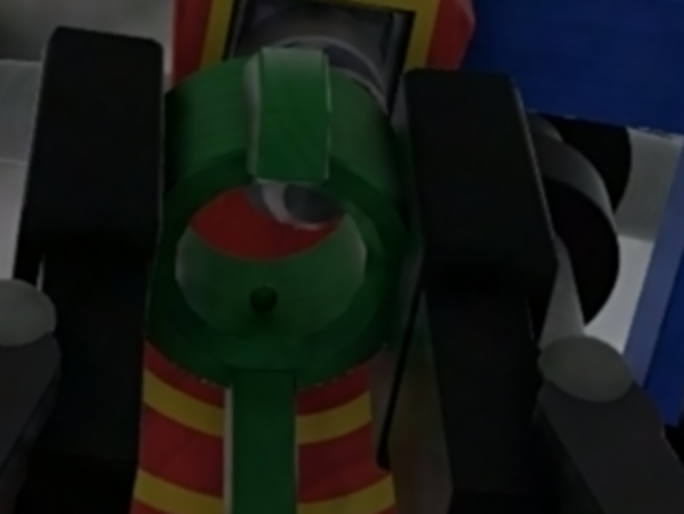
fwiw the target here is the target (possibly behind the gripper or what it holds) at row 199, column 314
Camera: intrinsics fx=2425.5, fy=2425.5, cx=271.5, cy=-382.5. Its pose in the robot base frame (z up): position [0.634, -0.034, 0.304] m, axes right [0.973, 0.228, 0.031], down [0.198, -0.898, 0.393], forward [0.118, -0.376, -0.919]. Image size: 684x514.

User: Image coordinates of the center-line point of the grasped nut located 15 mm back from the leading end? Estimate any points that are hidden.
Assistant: [274, 316]
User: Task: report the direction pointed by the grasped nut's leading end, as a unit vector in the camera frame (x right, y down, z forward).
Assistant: [-0.04, -0.36, 0.93]
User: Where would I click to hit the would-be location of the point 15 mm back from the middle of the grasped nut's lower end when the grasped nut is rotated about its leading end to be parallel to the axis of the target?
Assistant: [271, 324]
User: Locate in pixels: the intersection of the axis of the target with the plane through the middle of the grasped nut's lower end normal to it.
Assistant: [317, 230]
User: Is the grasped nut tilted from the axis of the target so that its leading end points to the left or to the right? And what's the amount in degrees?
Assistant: left, 1 degree
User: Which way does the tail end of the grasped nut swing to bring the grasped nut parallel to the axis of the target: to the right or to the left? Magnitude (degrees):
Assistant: left, 1 degree
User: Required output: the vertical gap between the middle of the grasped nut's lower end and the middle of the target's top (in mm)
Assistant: 3.4 mm
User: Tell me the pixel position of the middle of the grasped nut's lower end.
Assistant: [264, 171]
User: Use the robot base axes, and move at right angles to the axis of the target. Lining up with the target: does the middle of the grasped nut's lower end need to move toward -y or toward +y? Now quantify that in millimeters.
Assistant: -y, 3.8 mm
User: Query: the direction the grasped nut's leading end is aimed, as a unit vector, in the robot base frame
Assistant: [0.00, -0.04, -1.00]
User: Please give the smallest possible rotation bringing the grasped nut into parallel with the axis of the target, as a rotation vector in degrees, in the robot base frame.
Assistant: [2, 0, 0]
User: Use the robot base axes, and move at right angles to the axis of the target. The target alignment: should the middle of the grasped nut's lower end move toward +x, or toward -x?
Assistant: +x
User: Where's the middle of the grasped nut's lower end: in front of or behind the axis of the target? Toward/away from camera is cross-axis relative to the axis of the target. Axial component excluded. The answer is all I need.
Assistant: in front
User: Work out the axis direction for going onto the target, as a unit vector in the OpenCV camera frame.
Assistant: [-0.03, -0.39, 0.92]
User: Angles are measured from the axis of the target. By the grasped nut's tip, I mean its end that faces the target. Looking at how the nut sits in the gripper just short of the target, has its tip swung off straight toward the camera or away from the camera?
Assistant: Its tip has swung 2° away from the camera.
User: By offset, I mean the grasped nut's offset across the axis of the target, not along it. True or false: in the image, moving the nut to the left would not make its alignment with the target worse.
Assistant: False
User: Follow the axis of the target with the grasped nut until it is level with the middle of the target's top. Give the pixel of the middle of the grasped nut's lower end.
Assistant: [262, 140]
